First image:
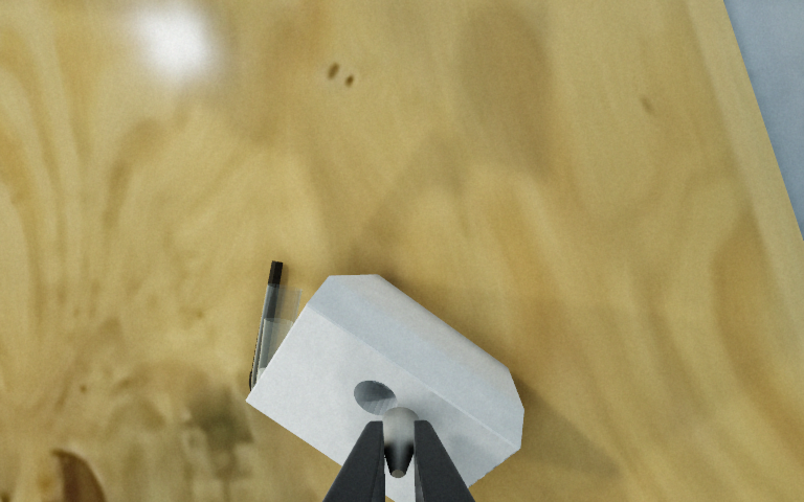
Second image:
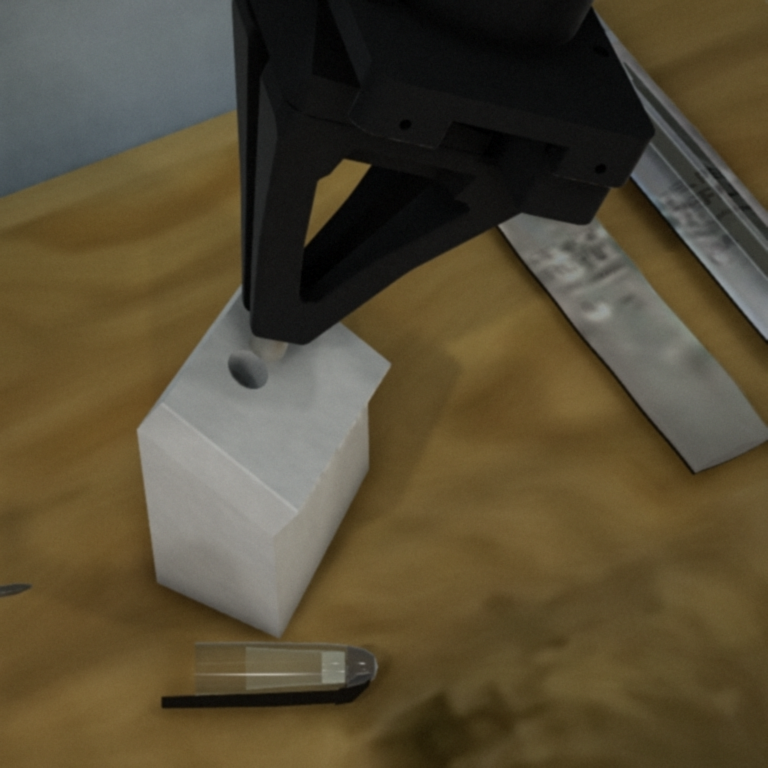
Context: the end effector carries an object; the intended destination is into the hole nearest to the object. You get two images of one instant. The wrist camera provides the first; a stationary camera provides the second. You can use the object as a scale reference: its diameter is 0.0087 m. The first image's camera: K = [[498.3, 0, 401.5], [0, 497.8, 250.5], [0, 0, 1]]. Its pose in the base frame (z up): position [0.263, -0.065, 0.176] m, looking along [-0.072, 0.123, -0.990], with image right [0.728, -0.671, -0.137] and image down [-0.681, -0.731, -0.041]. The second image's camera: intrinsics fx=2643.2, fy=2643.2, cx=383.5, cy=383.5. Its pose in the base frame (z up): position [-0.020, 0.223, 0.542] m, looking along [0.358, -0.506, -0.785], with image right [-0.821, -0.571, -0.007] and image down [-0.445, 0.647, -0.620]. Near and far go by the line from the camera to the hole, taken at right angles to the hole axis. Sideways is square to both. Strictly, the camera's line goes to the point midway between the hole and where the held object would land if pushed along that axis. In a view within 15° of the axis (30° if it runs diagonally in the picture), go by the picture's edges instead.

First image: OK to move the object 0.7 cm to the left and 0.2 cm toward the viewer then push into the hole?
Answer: Not yet. Swing the object's tail end 12 deg to the left and 8 deg away from the viewer, pivoting on its leading end. Then make that move, and slide it straight in.

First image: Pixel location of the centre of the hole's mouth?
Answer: (375, 398)

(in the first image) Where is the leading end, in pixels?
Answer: (400, 421)

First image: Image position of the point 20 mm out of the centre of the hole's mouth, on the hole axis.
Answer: (342, 470)

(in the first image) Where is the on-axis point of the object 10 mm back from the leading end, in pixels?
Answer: (398, 456)

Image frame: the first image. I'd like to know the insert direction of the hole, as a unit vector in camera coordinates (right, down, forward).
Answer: [0.28, -0.46, 0.85]

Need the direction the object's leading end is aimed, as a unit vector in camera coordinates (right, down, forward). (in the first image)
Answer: [0.03, -0.41, 0.91]

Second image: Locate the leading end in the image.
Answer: (265, 348)

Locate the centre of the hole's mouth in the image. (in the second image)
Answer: (248, 369)

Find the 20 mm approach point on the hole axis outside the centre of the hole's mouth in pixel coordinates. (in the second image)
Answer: (289, 325)

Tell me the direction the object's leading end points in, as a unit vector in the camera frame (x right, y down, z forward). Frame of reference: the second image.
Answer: [-0.41, 0.70, 0.59]

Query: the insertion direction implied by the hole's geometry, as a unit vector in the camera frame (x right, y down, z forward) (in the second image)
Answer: [-0.51, 0.49, 0.71]

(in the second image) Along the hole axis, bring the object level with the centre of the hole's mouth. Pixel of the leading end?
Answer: (263, 350)

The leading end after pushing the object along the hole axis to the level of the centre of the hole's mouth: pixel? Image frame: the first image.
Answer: (401, 418)

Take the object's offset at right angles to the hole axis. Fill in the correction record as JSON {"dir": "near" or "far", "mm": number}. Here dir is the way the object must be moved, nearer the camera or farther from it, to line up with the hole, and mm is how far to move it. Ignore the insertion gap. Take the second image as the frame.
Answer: {"dir": "near", "mm": 8}
